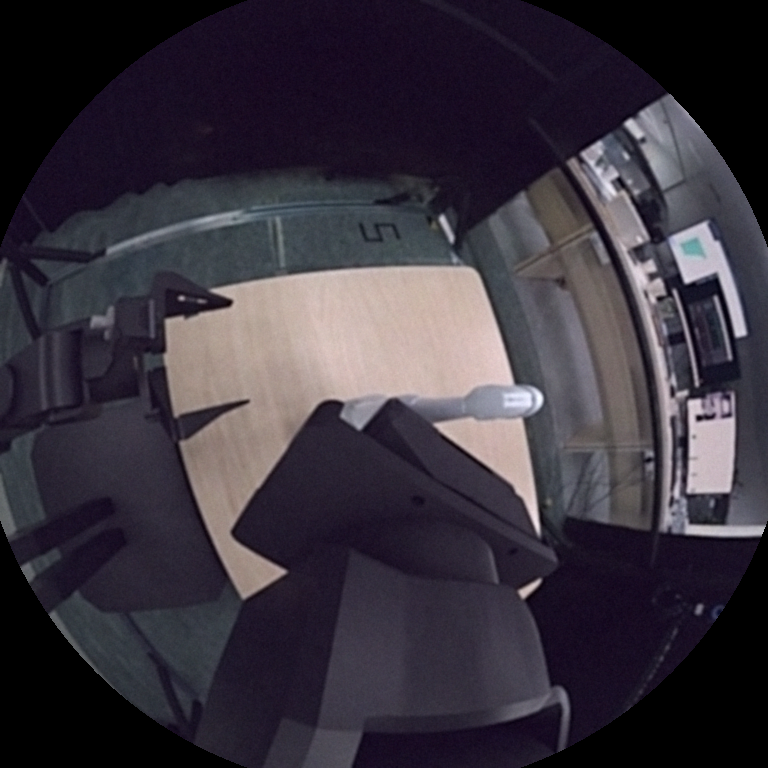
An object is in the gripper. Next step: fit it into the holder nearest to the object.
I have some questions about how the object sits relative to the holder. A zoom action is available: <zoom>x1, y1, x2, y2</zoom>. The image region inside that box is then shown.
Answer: <zoom>280, 380, 400, 500</zoom>
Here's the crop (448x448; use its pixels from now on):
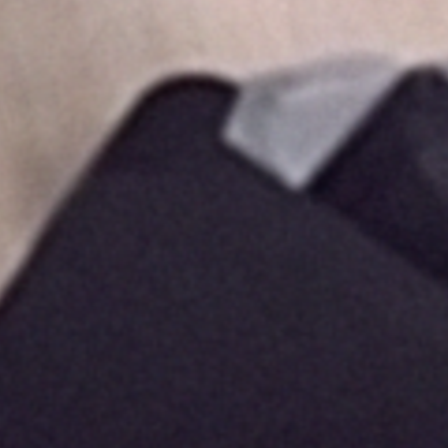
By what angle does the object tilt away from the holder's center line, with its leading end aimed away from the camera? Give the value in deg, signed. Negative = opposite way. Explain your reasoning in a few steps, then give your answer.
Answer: Leading end at [312, 136]
20 mm back along its center line: [329, 134]
If it were straight, that would be at [337, 133]
The difference has a component of 8.0 px nearer to the camera
At about 3.63 px/mm, that's 8.0 / 3.63 = 2.2 mm
Its rear end leans asin(2.2 / 20) = 6° that way, so its leading end points further from the camera
So: 6
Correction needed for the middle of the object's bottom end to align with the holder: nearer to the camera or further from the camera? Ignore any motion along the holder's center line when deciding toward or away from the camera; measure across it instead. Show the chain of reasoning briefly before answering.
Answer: Leading end at [312, 136], holder at [318, 135]
Gap along the axis ≈ 2.9 mm
Pushed straight in, it lands at [309, 136]
Its miss has a component of 8.9 px nearer to the camera
Scale that way ≈ 3.38 px/mm
Offset = 8.9 / 3.38 = 2.6 mm
So: further
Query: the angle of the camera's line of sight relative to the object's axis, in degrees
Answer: 13 deg
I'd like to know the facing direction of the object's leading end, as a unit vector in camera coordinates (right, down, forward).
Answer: [-0.29, 0.13, 0.95]
